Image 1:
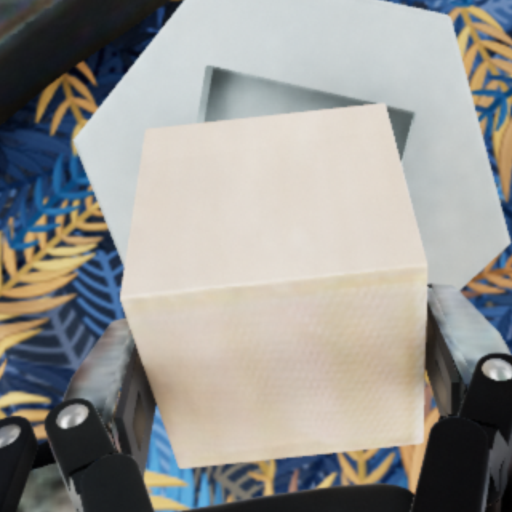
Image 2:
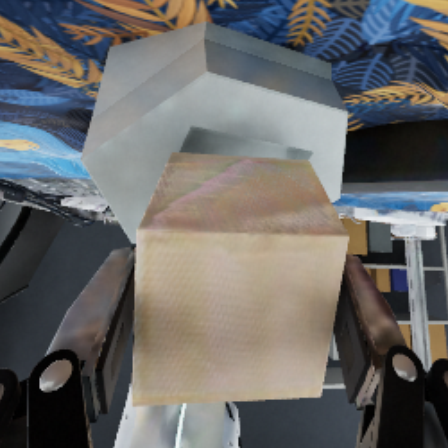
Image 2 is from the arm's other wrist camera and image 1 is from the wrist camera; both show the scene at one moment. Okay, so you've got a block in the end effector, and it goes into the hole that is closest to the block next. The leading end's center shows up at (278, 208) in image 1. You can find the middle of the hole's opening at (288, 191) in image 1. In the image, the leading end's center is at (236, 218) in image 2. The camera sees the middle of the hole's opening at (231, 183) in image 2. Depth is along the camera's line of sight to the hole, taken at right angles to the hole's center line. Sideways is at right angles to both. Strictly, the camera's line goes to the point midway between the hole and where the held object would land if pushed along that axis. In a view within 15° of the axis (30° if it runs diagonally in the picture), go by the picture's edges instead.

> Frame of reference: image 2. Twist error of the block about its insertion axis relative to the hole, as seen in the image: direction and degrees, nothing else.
counterclockwise 16°

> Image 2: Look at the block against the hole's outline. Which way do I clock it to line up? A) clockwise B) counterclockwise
A

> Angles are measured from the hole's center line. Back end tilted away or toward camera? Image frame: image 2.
toward
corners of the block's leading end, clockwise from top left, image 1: (144, 127), (385, 101), (388, 275), (189, 297)
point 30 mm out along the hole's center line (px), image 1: (272, 219)
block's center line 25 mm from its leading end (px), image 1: (282, 273)
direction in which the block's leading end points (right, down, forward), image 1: [-0.06, -0.66, 0.74]
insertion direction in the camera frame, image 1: [0.12, -0.30, 0.95]
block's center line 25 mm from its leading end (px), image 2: (237, 253)
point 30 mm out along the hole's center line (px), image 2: (238, 238)
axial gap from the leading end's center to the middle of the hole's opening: 19.8 mm
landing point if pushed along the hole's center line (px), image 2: (232, 183)
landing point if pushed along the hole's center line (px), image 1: (288, 191)
